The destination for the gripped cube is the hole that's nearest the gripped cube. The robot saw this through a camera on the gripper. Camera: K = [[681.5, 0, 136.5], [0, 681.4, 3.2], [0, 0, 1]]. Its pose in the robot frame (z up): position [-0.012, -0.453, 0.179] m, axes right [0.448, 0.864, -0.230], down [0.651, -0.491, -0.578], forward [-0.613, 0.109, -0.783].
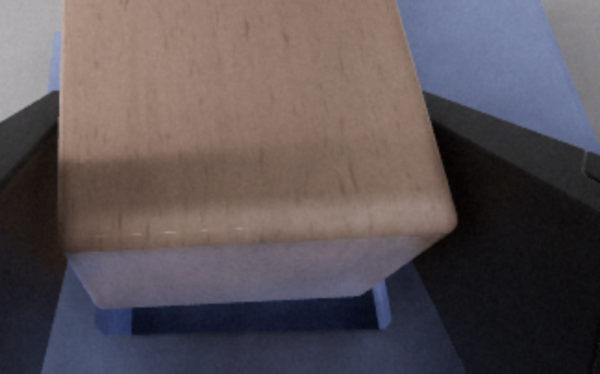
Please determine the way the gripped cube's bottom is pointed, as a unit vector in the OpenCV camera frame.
[0.04, 0.53, 0.85]

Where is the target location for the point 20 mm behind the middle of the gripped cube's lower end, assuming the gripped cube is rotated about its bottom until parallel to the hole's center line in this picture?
(197, 119)

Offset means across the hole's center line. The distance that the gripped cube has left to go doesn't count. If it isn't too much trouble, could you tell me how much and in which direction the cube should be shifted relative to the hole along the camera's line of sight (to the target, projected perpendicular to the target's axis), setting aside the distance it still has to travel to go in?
1.1 mm toward the camera

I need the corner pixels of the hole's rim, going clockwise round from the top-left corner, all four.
(107, 80), (343, 56), (393, 328), (93, 335)

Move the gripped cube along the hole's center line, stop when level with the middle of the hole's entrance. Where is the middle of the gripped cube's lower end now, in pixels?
(220, 182)

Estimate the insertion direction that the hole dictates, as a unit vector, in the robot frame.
[0.00, 0.00, -1.00]

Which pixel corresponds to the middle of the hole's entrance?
(228, 185)

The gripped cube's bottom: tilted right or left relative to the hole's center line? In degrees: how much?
9 degrees left

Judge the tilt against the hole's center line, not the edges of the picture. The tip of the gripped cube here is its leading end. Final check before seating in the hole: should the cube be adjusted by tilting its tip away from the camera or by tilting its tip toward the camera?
It should be adjusted by tilting its tip 7° toward the camera.

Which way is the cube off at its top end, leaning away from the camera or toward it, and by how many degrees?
Toward the camera, 7°

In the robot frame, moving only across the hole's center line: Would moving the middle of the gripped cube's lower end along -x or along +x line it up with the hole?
+x

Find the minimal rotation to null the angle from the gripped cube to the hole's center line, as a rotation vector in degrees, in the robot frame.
[8, -9, 0]

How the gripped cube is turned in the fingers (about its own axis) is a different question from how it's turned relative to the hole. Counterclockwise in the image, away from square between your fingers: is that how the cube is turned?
Yes

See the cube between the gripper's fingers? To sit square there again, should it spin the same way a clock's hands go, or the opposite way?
It should spin the same way as a clock's hands, by 2°.

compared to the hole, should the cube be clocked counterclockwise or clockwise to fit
clockwise

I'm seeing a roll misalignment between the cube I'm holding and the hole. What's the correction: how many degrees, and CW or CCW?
3° CW

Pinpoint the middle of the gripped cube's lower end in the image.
(215, 168)

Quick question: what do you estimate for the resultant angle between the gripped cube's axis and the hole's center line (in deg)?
12
